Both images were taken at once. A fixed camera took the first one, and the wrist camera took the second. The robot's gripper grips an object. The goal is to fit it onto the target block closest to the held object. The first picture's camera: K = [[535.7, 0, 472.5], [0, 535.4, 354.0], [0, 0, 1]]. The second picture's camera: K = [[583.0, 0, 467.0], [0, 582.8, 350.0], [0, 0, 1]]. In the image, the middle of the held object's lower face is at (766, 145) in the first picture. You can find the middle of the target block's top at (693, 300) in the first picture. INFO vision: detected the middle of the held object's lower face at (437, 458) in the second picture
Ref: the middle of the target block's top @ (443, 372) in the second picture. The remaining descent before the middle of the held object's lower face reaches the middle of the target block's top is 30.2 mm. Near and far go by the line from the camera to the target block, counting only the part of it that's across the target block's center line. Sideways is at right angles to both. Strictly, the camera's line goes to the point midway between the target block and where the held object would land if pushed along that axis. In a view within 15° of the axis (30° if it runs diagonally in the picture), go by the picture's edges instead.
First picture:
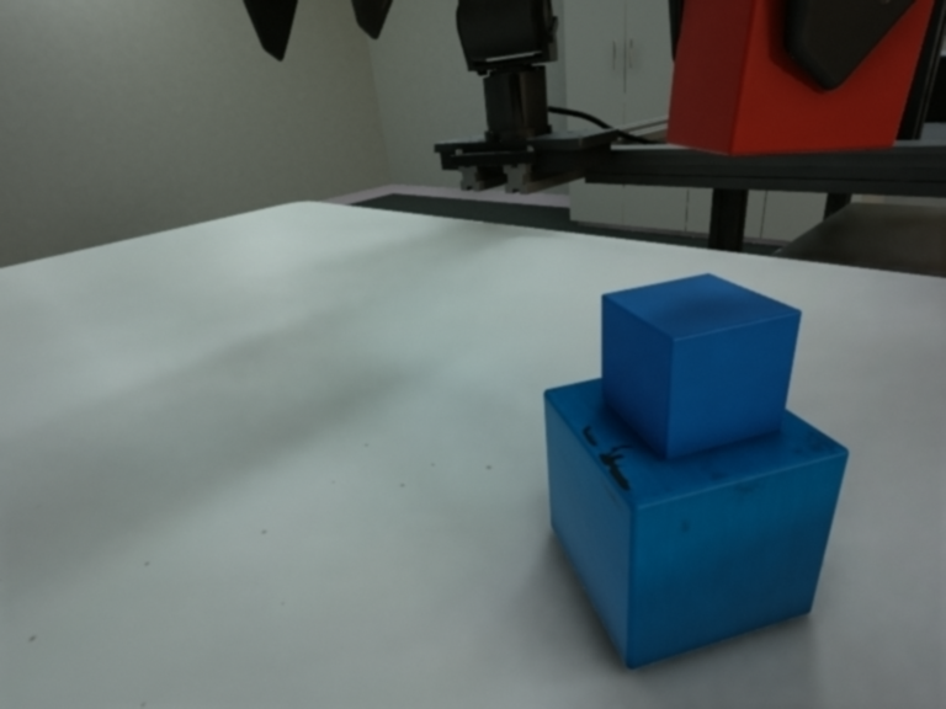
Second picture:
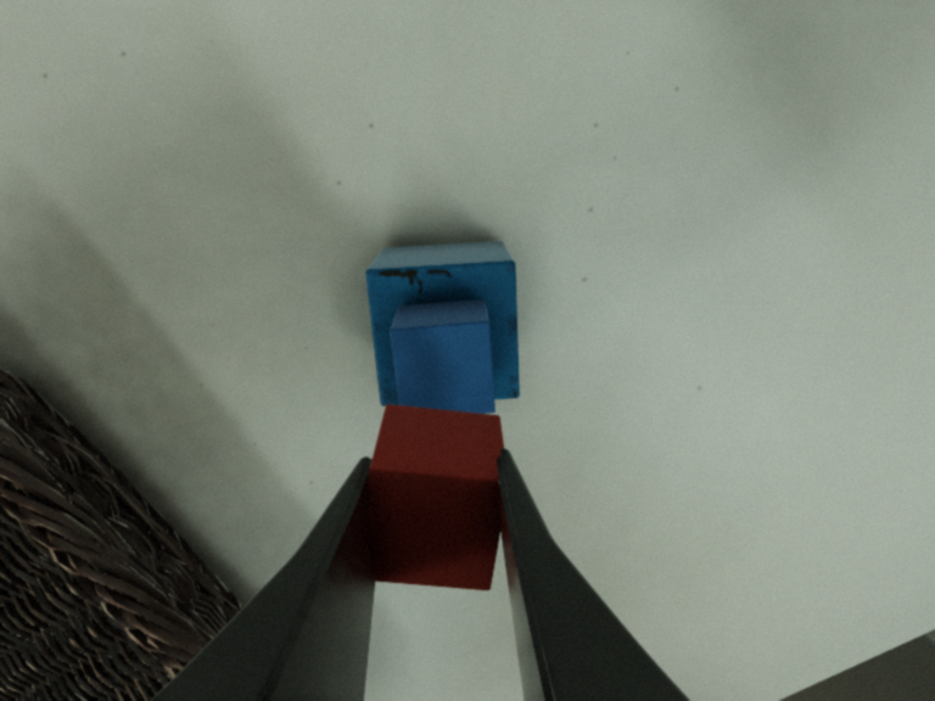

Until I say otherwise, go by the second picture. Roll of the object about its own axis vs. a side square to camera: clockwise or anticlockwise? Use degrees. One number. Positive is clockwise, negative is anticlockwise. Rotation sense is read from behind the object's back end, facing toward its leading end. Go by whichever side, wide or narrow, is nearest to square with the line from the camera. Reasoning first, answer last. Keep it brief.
Across its leading end, its midline runs from (382, 453) to (492, 464)
Square to the camera, that would run from (381, 455) to (492, 461)
So it's rolled about 3° clockwise
Final answer: 3
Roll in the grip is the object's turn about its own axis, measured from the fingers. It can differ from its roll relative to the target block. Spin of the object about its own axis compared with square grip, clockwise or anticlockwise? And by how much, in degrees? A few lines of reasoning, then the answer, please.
Across its leading end, its midline runs from (382, 453) to (492, 464)
Square in the fingers, that would run from (382, 462) to (493, 455)
So it's rolled about 10° clockwise
Final answer: Clockwise, 10°
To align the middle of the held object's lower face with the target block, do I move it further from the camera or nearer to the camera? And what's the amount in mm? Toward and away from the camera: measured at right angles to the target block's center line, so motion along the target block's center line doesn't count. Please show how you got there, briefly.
The second picture: leading end at (437, 458), target block at (443, 372)
The first picture: leading end at (766, 145), target block at (693, 300)
Let g be the gap along the axis, d the offset away from the second picture's camera, and s the offset to the right in the second picture
s ≈ -0.1 mm
In the second picture it looks 22.1 mm out along the axis: 0.35 g + 0.94 d = 22.1
In the first picture it looks 30.2 mm out along the axis: 0.93 g + 0.17 d + 0.32 s = 30.2
Solving: g = 30.3 mm, d = 12.2 mm
Final answer: Nearer, 12.2 mm
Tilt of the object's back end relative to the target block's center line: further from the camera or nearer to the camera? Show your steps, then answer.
If it were straight, the object would be seen about 29° from end-on
It's seen about 33° from end-on
Its back end leans 33 - 29 = 4° further from the camera, so its leading end points nearer to the camera
Final answer: Further
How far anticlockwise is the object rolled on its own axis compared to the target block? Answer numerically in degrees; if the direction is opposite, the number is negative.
-11
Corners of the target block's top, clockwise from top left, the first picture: (599, 293), (709, 270), (805, 309), (671, 339)
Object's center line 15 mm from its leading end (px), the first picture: (782, 57)
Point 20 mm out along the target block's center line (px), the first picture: (700, 207)
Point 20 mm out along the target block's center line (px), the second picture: (442, 398)
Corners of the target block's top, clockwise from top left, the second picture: (388, 328), (489, 321), (496, 414), (400, 421)
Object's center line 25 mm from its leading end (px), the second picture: (433, 522)
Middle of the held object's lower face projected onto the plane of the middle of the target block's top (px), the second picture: (440, 410)
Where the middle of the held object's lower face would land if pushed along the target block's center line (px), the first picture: (748, 292)
